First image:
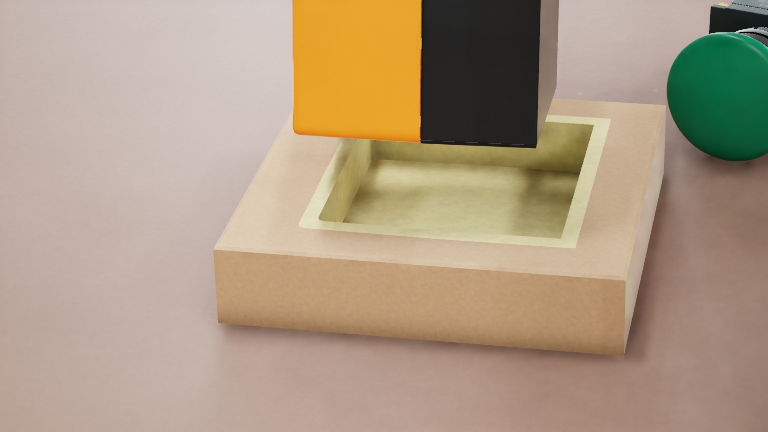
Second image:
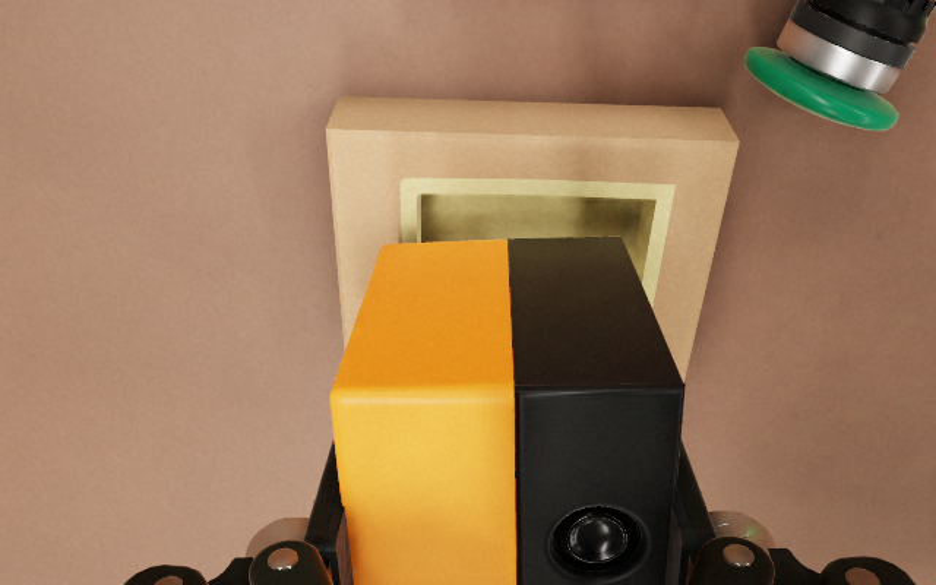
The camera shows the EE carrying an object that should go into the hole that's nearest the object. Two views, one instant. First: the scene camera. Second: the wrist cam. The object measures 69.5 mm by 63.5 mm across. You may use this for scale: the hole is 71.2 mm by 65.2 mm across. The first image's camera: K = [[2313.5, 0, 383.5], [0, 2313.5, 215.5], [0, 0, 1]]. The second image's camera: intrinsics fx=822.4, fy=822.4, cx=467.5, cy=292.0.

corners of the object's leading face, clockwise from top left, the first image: (336, 82), (556, 90), (536, 150), (292, 139)
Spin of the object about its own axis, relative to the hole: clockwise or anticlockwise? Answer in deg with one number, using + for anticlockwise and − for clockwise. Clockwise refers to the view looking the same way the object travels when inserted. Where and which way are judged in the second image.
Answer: +3
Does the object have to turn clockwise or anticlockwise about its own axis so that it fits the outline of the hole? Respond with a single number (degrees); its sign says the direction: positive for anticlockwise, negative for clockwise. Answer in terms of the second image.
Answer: -3
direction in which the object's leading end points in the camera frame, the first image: [-0.01, 0.96, 0.27]
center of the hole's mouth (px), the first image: (460, 171)
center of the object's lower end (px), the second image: (503, 352)
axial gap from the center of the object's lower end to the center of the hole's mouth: 18.9 mm
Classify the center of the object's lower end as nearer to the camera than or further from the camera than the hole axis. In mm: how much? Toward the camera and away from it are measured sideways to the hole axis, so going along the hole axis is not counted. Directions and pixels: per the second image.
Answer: further, 3.9 mm
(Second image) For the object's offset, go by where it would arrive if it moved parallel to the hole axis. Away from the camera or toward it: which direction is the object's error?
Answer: Away from the camera.
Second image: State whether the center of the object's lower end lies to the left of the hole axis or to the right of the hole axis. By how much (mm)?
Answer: left, 7.7 mm
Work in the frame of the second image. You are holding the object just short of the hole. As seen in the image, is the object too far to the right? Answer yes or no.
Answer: No
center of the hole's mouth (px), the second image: (528, 301)
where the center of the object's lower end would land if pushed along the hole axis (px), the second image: (502, 312)
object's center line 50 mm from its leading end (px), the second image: (506, 457)
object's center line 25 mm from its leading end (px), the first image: (431, 23)
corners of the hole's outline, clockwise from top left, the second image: (416, 191), (656, 198), (622, 394), (419, 387)
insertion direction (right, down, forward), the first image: [0.03, 0.89, 0.46]
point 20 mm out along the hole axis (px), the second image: (530, 343)
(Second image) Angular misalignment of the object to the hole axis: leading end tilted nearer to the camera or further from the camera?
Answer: further
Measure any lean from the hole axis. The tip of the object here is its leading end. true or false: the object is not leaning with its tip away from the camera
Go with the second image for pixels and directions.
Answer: false
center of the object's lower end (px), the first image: (430, 114)
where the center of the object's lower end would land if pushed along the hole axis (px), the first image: (431, 176)
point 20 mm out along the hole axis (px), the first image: (459, 105)
